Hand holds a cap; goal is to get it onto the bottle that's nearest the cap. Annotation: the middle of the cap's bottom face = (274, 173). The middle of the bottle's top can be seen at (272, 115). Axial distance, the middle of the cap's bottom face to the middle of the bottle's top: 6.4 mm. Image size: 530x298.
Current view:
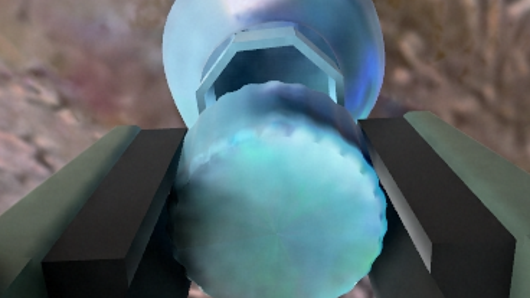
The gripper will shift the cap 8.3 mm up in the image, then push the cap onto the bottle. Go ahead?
No. Tilt the cap's rear end 7° up in the image, pivoting on its leading end. Then make that move, and slide it straight on.
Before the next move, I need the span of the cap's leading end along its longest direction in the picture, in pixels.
192
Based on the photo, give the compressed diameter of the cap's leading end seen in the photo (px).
175
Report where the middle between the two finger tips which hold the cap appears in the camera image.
(275, 187)
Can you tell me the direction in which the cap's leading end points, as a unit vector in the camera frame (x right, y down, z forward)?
[-0.02, -0.52, 0.85]
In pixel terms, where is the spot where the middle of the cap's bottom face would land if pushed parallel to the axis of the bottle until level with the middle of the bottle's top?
(274, 162)
